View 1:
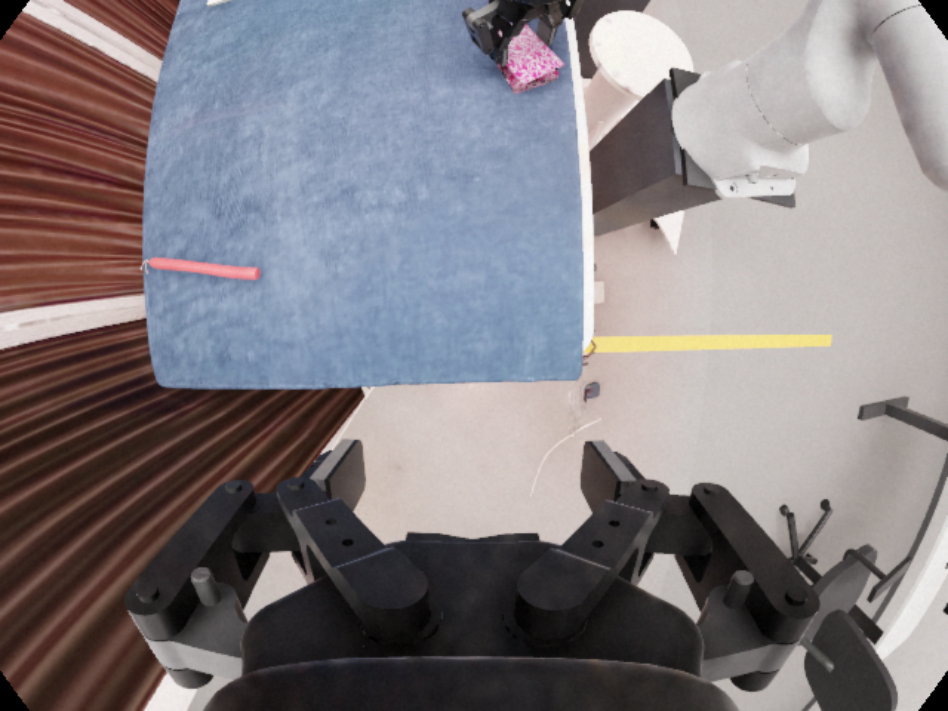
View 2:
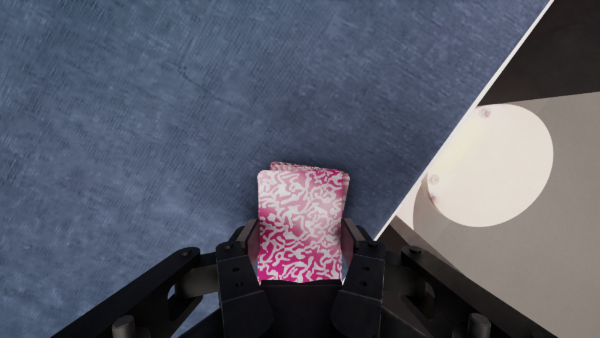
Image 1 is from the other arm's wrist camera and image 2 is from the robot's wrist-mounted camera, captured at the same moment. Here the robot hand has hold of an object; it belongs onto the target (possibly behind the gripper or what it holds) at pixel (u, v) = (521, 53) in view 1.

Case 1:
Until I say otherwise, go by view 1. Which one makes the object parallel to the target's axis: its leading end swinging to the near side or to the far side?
far side
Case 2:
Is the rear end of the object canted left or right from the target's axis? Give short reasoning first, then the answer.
Leading end at (522, 51)
10 mm back along its center line: (522, 46)
If it were straight, that would be at (523, 46)
The difference has a component of 0.9 px left
At about 0.88 px/mm, that's 0.9 / 0.88 = 1.0 mm
Its rear end leans asin(1.0 / 10) = 6° that way, so its leading end points right
Answer: left
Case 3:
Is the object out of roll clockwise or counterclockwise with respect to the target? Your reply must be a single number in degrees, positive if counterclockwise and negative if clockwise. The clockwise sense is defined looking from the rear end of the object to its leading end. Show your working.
Across its leading end, its midline runs from (501, 61) to (542, 42)
Matched to the target, that would run from (499, 58) to (544, 44)
So it's rolled about 10° counterclockwise
Answer: +10
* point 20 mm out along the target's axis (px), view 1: (523, 44)
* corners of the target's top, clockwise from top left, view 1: (483, 34), (526, 22), (560, 74), (516, 88)
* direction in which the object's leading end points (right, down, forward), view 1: [0.06, -0.08, 0.99]
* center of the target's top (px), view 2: (301, 225)
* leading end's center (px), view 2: (301, 230)
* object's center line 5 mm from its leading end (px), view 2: (301, 233)
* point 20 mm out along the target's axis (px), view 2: (302, 239)
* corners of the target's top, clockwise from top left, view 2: (270, 163), (351, 174), (330, 281), (256, 272)
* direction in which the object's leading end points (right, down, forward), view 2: [-0.01, -0.06, 1.00]
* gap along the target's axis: 6.2 mm
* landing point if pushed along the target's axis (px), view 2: (301, 226)
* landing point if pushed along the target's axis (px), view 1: (521, 53)
